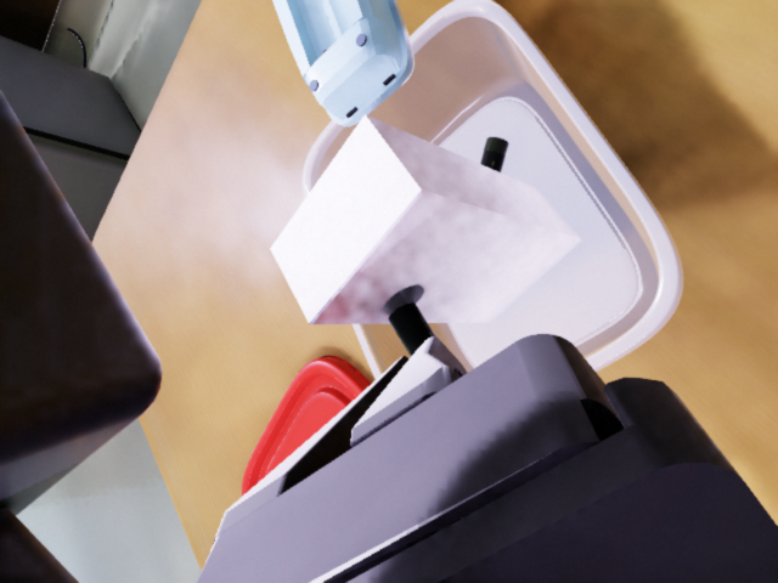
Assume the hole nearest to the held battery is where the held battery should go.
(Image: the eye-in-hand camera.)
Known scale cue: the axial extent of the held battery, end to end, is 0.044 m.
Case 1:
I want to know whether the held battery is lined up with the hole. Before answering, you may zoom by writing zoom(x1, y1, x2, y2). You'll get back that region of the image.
zoom(330, 220, 460, 350)
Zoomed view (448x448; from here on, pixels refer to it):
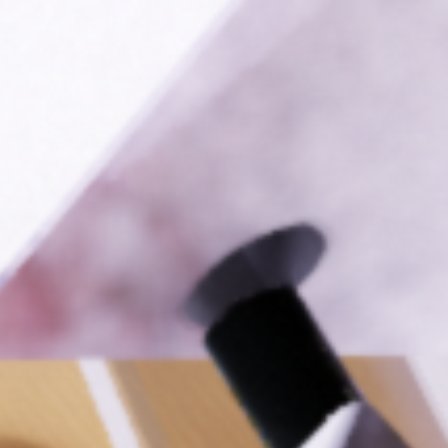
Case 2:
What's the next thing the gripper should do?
Swing the held battery's tail end 7.7° toward the camera, pivoting on its leading end. Move the held battery 2.5 mm right. Then push it straight in.
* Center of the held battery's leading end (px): [240, 302]
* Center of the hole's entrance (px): [255, 278]
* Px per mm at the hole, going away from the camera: 4.4
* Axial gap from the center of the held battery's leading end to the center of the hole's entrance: 1.1 mm
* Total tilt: 7.7°
